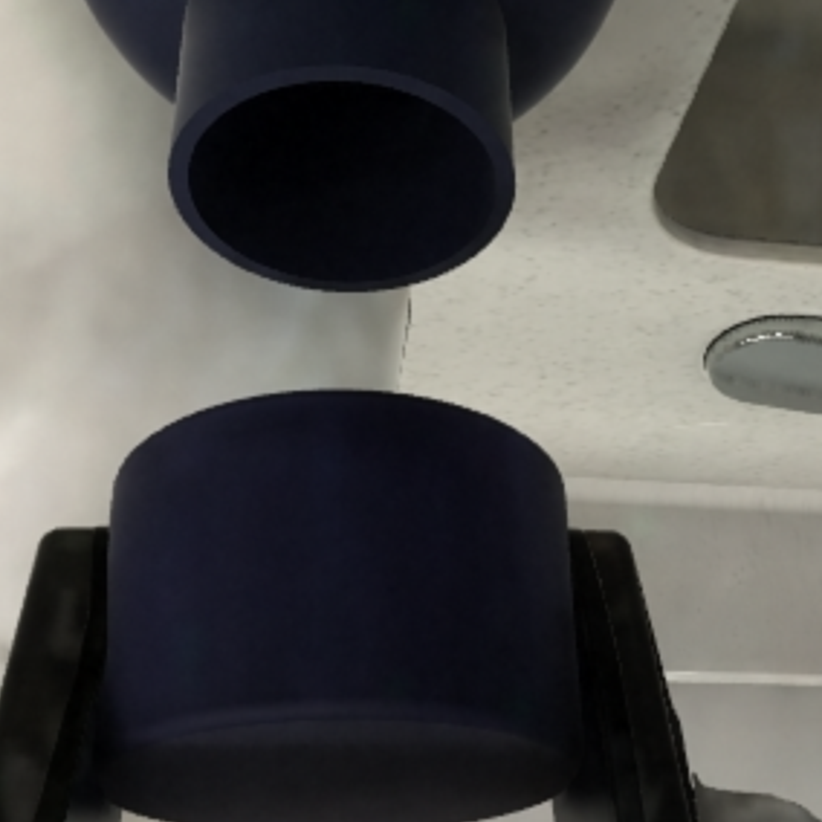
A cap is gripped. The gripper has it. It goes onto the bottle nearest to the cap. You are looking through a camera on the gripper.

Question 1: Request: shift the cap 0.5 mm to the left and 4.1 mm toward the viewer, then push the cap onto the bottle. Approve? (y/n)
Yes. It's already straight, so go ahead.
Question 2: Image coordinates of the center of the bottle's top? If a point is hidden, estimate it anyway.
(344,192)
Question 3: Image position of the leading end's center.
(343,497)
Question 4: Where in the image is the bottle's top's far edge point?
(342,293)
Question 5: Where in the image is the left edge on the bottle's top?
(166,184)
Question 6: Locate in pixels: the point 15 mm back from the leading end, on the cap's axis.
(341,647)
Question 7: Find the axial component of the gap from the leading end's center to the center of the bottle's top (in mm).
34.1
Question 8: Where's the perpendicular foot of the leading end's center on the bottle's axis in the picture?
(338,477)
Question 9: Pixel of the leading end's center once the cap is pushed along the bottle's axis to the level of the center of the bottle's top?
(348,216)
